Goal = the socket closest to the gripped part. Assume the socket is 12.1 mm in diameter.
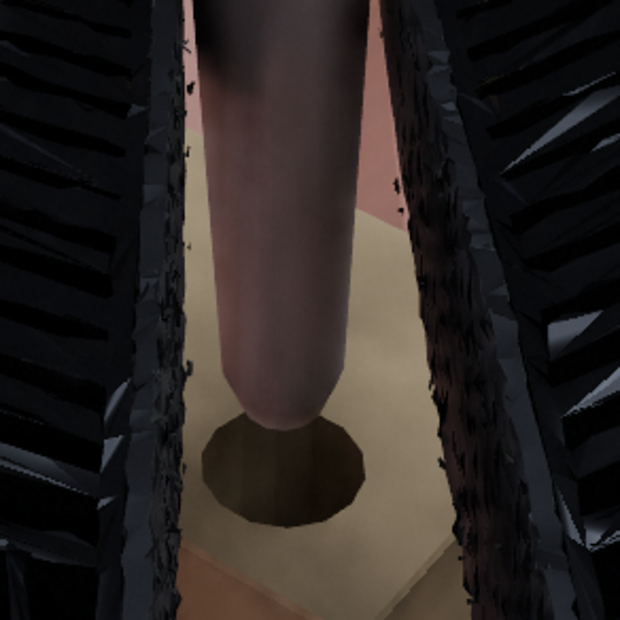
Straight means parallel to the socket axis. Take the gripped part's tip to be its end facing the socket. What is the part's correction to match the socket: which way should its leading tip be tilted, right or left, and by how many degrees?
Left, 1.7 degrees
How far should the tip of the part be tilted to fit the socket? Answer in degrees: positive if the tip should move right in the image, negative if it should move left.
-1.7°
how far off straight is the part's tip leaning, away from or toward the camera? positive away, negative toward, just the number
+9.0°
